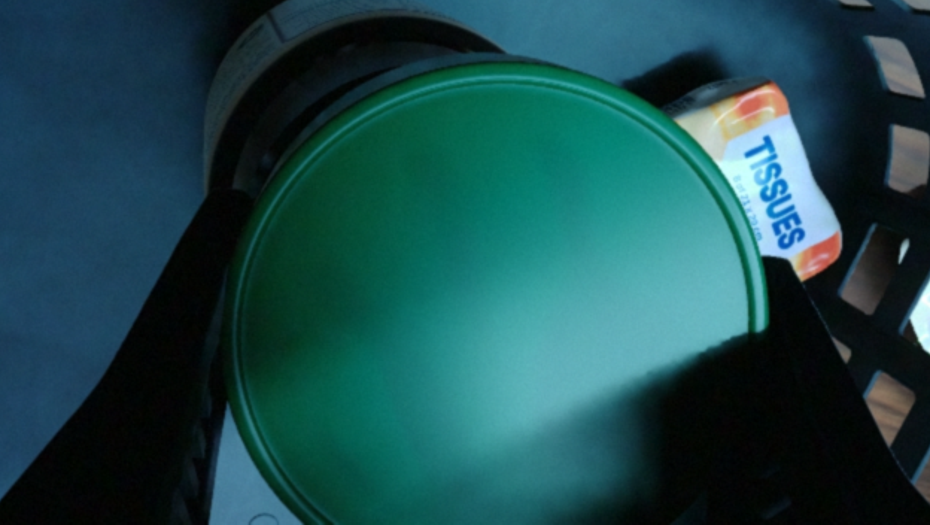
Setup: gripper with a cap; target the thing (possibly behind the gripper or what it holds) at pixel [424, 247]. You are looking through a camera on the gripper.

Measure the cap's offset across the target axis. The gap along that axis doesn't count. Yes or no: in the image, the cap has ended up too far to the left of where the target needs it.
No
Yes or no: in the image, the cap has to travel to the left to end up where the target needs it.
Yes
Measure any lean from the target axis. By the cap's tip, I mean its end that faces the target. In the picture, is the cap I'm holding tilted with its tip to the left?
No
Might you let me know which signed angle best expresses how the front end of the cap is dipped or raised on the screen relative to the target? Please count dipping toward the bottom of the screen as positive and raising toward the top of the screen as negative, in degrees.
+8°
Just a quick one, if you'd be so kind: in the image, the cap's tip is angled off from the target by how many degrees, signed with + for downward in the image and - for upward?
+8°
